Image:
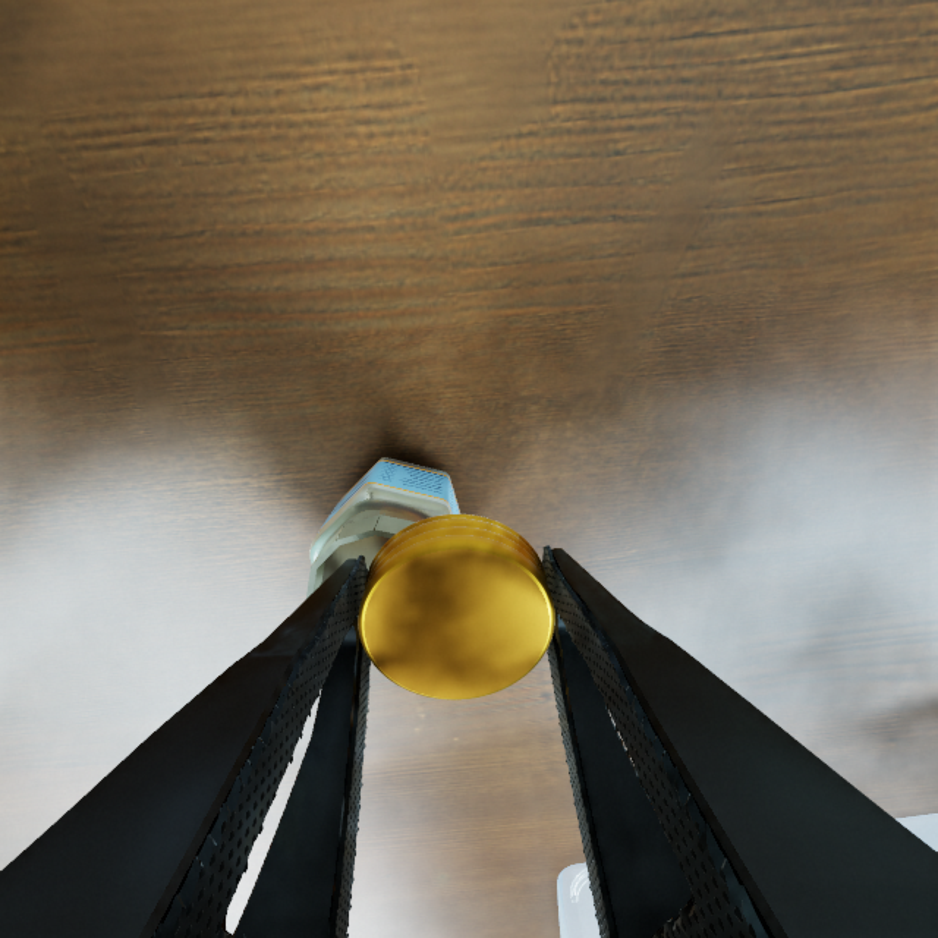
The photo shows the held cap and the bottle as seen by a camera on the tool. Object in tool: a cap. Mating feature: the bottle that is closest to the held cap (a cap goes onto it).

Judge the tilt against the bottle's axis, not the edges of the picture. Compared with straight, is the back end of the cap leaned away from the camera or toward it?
Away from the camera

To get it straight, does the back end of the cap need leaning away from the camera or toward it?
Toward the camera

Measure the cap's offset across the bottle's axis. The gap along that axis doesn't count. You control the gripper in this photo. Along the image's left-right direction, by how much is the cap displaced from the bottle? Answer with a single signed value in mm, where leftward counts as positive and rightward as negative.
-17 mm

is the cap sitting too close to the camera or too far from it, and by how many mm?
too close to the camera, 6 mm

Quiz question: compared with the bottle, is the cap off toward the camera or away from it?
Toward it

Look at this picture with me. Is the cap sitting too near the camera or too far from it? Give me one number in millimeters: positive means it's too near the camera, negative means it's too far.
+6 mm
